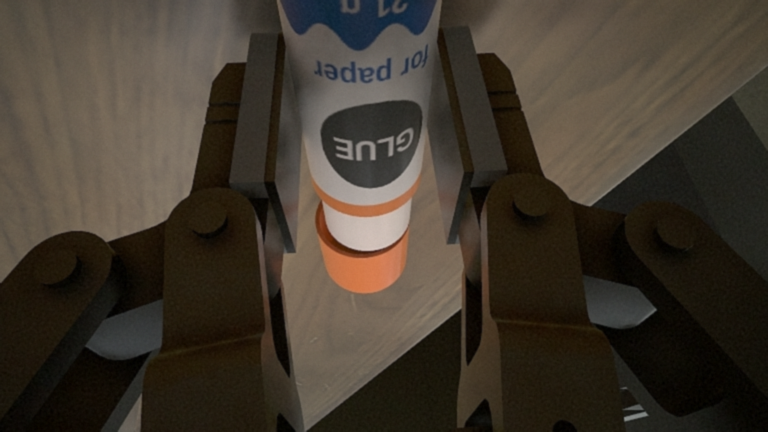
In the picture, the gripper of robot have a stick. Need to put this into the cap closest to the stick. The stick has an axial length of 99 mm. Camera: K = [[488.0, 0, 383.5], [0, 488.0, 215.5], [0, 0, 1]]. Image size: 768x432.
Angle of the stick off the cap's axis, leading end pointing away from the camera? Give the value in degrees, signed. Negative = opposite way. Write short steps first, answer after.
Leading end at (367, 213)
50 mm back along its center line: (362, 82)
If it were straight, that would be at (359, 79)
The difference has a component of 3.0 px toward the camera
At about 3.32 px/mm, that's 3.0 / 3.32 = 0.9 mm
Its rear end leans asin(0.9 / 50) = 1° that way, so its leading end points away from the camera
Answer: 1

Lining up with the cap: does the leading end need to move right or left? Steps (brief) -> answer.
Leading end at (367, 213), cap at (362, 216)
Gap along the axis ≈ 1.6 mm
Pushed straight in, it lands at (367, 216)
Its miss has a component of 5.3 px right
Scale that way ≈ 3.4 px/mm
Offset = 5.3 / 3.4 = 1.6 mm
Answer: Left

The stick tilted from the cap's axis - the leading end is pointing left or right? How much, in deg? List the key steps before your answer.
Leading end at (367, 213)
50 mm back along its center line: (362, 82)
If it were straight, that would be at (359, 79)
The difference has a component of 2.9 px right
At about 4.87 px/mm, that's 2.9 / 4.87 = 0.6 mm
Its rear end leans asin(0.6 / 50) = 1° that way, so its leading end points left
Answer: 1 degree left

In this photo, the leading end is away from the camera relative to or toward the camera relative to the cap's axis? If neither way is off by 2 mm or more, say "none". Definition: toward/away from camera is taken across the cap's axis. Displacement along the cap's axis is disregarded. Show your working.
Leading end at (367, 213), cap at (362, 216)
Gap along the axis ≈ 1.6 mm
Pushed straight in, it lands at (367, 216)
Its miss has a component of 0.6 px toward the camera
Scale that way ≈ 2.84 px/mm
Offset = 0.6 / 2.84 = 0.2 mm
Answer: none
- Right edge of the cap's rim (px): (405, 213)
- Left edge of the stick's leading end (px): (325, 216)
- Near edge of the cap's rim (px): (364, 254)
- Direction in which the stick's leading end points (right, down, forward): [-0.01, 0.54, 0.84]
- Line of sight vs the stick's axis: 33 degrees
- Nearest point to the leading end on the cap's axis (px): (362, 213)
